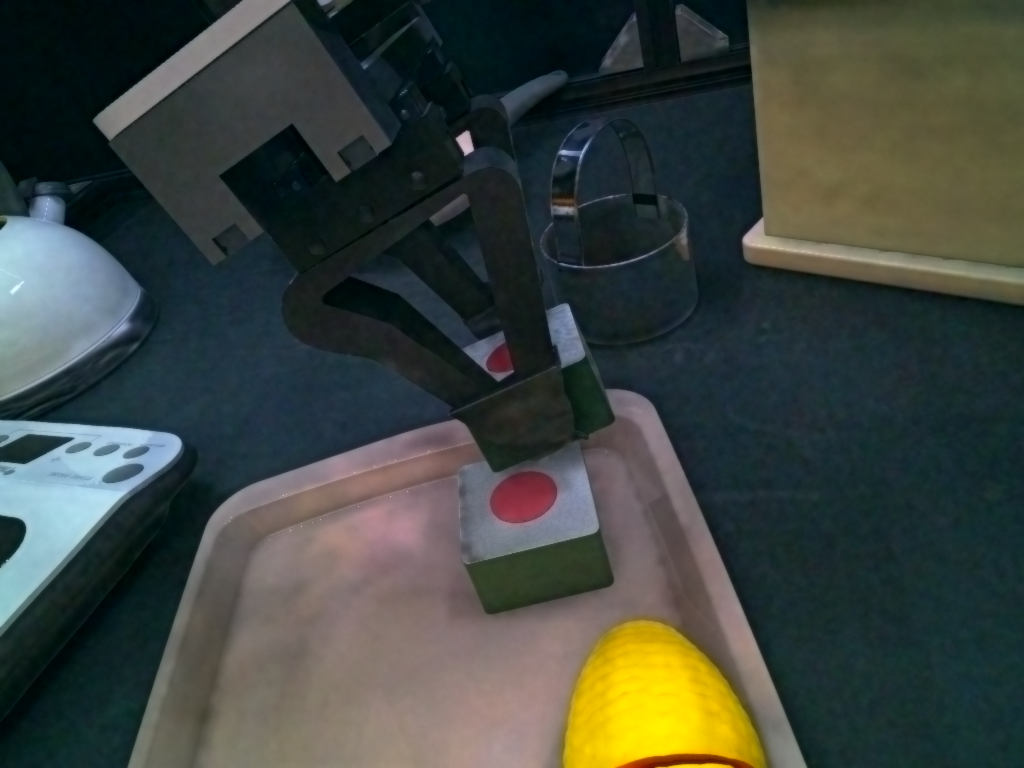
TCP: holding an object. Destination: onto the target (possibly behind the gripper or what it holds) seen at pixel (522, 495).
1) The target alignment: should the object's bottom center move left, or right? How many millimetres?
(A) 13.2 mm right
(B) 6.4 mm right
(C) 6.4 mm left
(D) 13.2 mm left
D

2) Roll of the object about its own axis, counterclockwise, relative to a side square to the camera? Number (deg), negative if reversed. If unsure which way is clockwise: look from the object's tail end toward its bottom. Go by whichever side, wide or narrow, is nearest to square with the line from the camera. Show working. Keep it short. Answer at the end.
Across its bottom, its midline runs from (490,440) to (605,390)
Square to the camera, that would run from (491,444) to (603,387)
So it's rolled about 8° clockwise
Final answer: -8

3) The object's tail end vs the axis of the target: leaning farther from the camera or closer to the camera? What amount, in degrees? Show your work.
If it were straight, the object would be seen about 52° from end-on
It's seen about 60° from end-on
Its tail end leans 60 - 52 = 8° farther from the camera, so its bottom points closer to the camera
Final answer: 8° farther

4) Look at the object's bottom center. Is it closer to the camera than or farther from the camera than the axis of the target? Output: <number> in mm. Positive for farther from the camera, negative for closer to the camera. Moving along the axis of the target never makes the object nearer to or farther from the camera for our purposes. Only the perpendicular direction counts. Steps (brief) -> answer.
Bottom at (547,415), target at (522,495)
Gap along the axis ≈ 6.0 mm
Pushed straight on, it lands at (552,431)
Its miss has a component of 51.7 px farther from the camera
Scale that way ≈ 2.39 px/mm
Offset = 51.7 / 2.39 = 21.6 mm
Final answer: 21.6

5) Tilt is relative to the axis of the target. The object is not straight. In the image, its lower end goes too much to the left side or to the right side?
right

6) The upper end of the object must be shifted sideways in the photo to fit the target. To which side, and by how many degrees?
Right, 9°

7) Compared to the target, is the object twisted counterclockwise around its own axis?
yes
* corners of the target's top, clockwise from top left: (456,465), (578,434), (600,530), (459,564)
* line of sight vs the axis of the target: 47°
